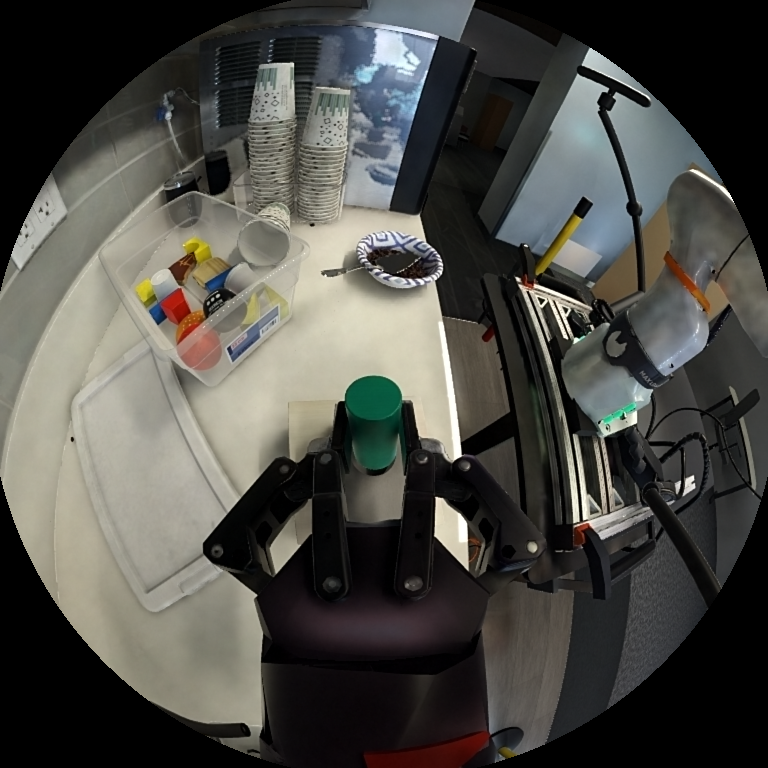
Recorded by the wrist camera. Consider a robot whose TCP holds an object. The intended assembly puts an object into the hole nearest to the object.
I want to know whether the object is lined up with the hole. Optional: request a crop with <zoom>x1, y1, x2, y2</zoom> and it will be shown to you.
<zoom>300, 360, 440, 500</zoom>
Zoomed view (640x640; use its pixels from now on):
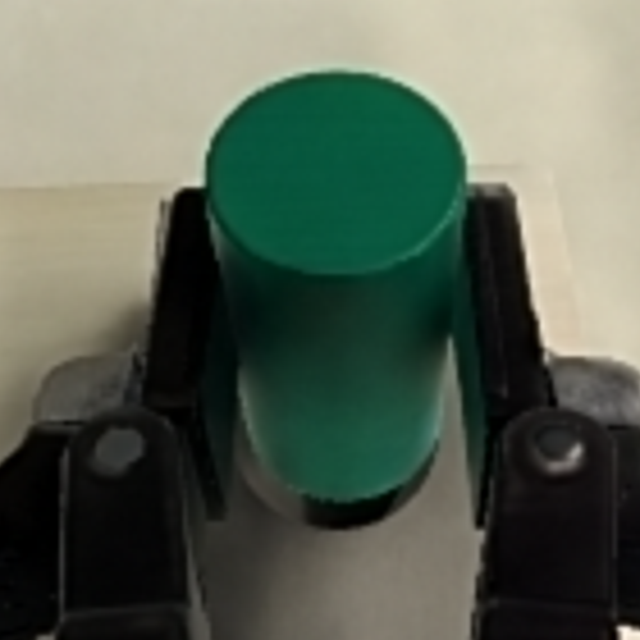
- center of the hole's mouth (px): (335, 425)
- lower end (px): (343, 413)
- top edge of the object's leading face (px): (344, 330)
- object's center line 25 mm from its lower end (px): (340, 331)
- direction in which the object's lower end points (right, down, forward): [-0.01, 0.65, 0.76]
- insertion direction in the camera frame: [-0.20, 0.45, 0.87]
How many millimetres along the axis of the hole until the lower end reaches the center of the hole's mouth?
Unclear from this far: probably 0 to 16 mm. A closer look would settle it.
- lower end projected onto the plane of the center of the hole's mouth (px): (334, 424)
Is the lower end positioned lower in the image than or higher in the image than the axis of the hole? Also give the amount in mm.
0.0 mm
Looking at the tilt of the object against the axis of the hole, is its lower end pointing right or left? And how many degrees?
10° right
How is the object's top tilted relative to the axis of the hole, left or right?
left
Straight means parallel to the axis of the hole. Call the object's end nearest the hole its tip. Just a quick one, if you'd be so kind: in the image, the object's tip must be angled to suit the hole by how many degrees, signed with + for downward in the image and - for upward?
-13°
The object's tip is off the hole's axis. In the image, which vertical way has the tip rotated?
Down
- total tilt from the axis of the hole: 17°
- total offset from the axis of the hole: 0.1 mm
